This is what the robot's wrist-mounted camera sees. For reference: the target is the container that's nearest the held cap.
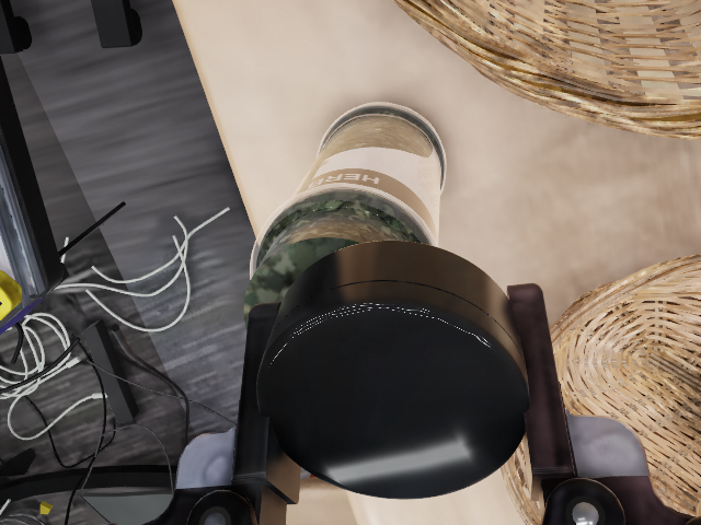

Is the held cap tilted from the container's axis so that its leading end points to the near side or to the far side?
near side
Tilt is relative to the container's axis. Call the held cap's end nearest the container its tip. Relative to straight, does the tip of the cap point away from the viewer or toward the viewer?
toward
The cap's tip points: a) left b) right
a
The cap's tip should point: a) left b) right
b
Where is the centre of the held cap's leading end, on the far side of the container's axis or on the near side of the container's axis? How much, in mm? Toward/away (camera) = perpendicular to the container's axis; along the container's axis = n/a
5 mm to the near side
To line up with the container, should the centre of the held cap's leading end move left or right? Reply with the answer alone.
left
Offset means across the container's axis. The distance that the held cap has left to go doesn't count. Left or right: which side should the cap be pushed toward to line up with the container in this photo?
left
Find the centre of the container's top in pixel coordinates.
[333, 321]
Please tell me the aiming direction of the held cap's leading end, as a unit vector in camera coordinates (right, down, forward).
[0.12, -0.54, 0.83]
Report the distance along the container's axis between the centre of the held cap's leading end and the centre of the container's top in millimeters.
11 mm
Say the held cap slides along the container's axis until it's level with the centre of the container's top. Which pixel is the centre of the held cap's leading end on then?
[399, 316]
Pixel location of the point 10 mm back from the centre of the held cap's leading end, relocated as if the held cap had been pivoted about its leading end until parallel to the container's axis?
[392, 371]
